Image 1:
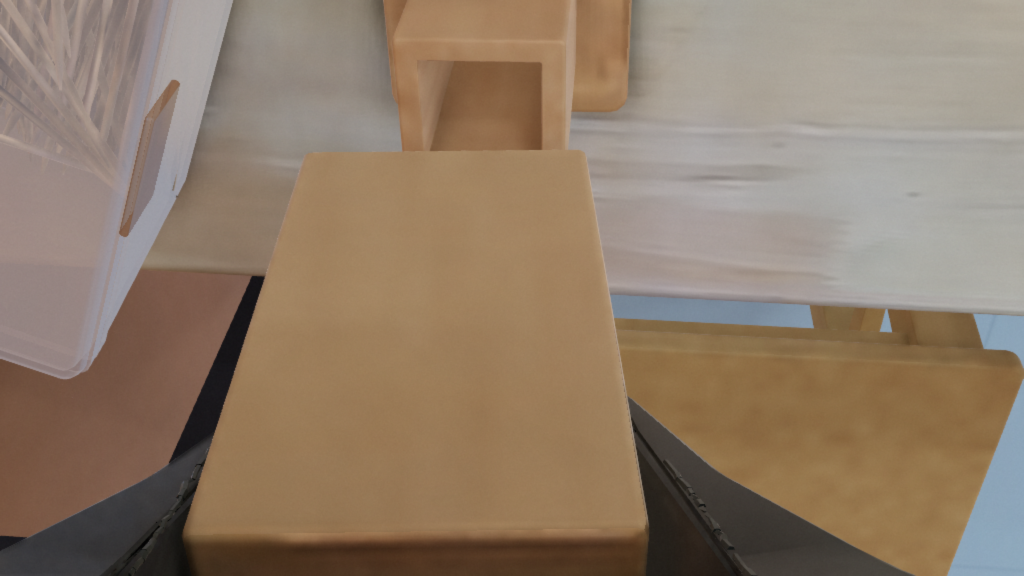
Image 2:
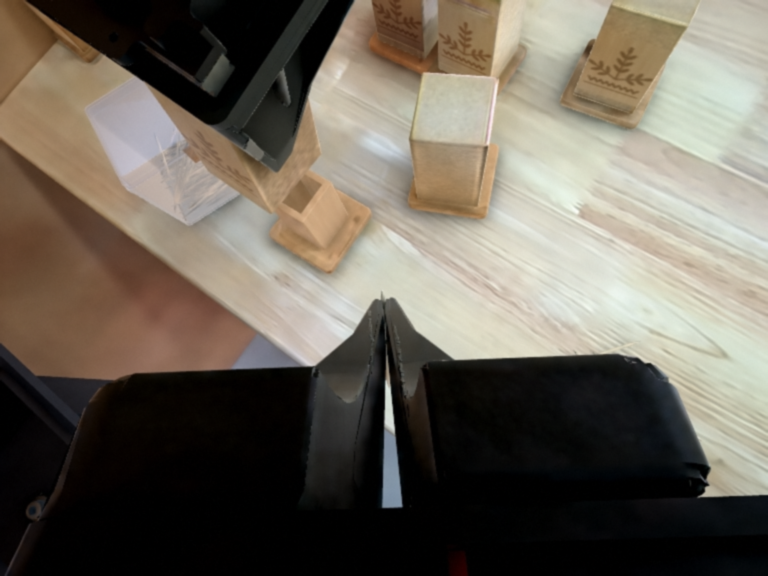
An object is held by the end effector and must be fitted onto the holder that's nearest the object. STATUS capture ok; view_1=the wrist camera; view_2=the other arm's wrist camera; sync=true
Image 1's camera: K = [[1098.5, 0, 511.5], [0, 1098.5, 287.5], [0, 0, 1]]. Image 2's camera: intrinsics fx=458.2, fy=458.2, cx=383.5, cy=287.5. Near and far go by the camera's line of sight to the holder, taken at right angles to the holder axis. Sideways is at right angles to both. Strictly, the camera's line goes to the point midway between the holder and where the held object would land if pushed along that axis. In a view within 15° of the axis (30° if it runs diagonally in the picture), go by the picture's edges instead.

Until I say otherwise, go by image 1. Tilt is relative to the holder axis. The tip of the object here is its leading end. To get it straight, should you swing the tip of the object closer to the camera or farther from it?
closer
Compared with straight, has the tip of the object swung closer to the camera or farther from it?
farther
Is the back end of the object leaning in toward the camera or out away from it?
toward
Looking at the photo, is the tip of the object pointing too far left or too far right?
It's pointing too far left.
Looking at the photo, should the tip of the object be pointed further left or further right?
It should be pointed further right.
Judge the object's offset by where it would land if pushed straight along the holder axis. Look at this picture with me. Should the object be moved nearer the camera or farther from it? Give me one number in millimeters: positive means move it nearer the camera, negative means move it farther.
+5.0 mm
